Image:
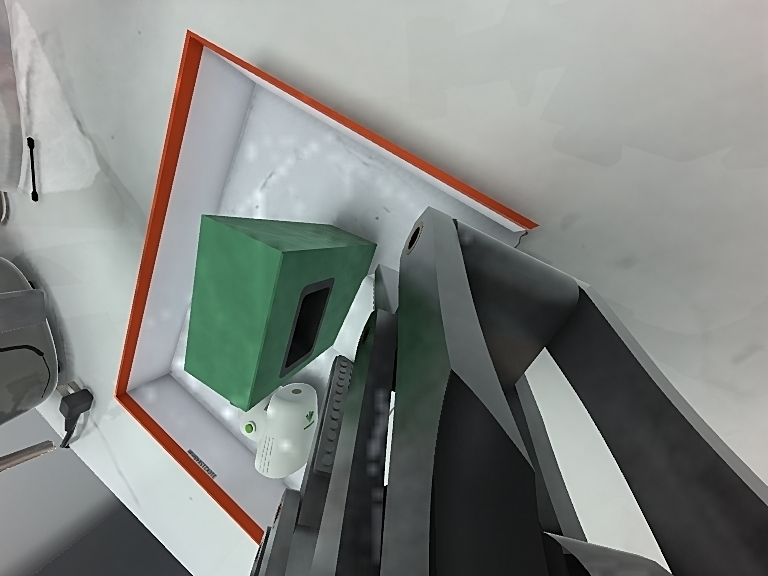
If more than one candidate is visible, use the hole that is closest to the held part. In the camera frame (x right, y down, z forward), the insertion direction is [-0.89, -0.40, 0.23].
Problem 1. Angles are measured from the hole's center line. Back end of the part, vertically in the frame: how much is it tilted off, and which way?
6°, down
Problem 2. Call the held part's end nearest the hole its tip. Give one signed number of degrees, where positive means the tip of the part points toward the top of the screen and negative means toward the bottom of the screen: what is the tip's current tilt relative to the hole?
6
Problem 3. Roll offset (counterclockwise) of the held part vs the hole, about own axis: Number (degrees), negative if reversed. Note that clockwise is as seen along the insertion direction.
-1
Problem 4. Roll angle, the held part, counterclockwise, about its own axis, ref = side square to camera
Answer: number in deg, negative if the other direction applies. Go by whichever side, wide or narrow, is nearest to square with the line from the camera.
26
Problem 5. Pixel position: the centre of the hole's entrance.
(308, 326)
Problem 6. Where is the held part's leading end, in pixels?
(357, 308)
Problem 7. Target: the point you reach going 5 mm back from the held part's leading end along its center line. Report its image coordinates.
(365, 313)
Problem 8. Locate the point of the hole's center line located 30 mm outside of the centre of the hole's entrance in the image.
(358, 353)
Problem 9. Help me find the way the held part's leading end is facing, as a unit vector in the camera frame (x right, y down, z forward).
[-0.84, -0.49, 0.22]
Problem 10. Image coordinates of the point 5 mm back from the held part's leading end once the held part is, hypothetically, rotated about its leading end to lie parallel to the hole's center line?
(365, 312)
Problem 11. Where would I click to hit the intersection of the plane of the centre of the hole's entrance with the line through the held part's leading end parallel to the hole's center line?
(324, 292)
